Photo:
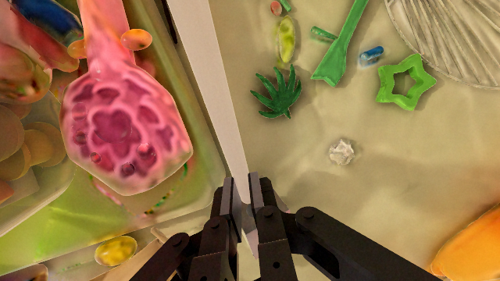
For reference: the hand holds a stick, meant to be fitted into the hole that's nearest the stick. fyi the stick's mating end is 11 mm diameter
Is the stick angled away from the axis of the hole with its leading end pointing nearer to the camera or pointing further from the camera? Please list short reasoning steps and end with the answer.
Leading end at [249, 201]
50 mm back along its center line: [230, 140]
If it were straight, that would be at [232, 149]
The difference has a component of 10.6 px further from the camera
At about 1.03 px/mm, that's 10.6 / 1.03 = 10.3 mm
Its tail end leans asin(10.3 / 50) = 12° that way, so its leading end points nearer to the camera
=> Nearer

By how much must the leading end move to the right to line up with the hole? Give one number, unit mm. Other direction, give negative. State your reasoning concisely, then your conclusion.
Leading end at [249, 201], hole at [255, 209]
Gap along the axis ≈ 13.3 mm
Pushed straight in, it lands at [252, 212]
Its miss has a component of 3.2 px to the left
Scale that way ≈ 1.34 px/mm
Offset = 3.2 / 1.34 = 2.4 mm
=> 2.4

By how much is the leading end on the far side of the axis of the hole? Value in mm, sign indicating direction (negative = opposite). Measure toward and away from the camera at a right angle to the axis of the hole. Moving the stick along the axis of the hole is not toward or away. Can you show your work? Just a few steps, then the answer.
Leading end at [249, 201], hole at [255, 209]
Gap along the axis ≈ 13.3 mm
Pushed straight in, it lands at [252, 212]
Its miss has a component of 2.2 px nearer to the camera
Scale that way ≈ 1.14 px/mm
Offset = 2.2 / 1.14 = 1.9 mm
=> -1.9
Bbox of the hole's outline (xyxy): [246, 201, 263, 217]
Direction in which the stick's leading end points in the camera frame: [0.23, 0.87, 0.44]
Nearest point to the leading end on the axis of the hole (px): [251, 198]
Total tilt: 12 degrees
